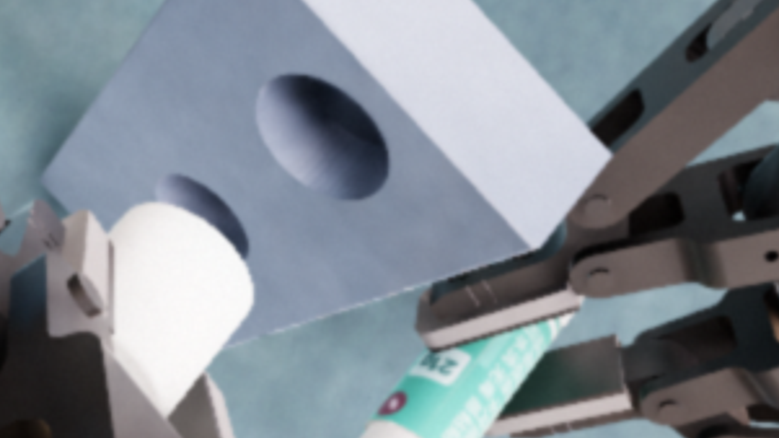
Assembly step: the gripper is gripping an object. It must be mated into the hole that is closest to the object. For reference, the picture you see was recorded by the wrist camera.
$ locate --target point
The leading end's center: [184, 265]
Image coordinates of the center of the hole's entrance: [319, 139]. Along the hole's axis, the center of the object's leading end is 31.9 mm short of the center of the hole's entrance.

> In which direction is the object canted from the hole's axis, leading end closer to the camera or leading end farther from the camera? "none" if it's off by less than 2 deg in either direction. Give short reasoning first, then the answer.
Leading end at [184, 265]
10 mm back along its center line: [149, 306]
If it were straight, that would be at [144, 307]
The difference has a component of 3.9 px closer to the camera
At about 2.36 px/mm, that's 3.9 / 2.36 = 1.7 mm
Its tail end leans asin(1.7 / 10) = 10° that way, so its leading end points farther from the camera
Final answer: farther

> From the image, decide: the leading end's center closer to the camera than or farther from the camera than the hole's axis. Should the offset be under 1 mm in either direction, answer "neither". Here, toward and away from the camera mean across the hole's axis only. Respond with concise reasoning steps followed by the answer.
Leading end at [184, 265], hole at [319, 139]
Gap along the axis ≈ 31.9 mm
Pushed straight in, it lands at [302, 143]
Its miss has a component of 14.5 px farther from the camera
Scale that way ≈ 3.66 px/mm
Offset = 14.5 / 3.66 = 4.0 mm
Final answer: farther

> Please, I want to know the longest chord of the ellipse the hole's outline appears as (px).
156 px

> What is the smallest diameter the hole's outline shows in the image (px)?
97 px

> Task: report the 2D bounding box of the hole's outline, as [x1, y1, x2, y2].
[255, 73, 388, 200]

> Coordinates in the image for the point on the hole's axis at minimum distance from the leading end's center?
[199, 264]
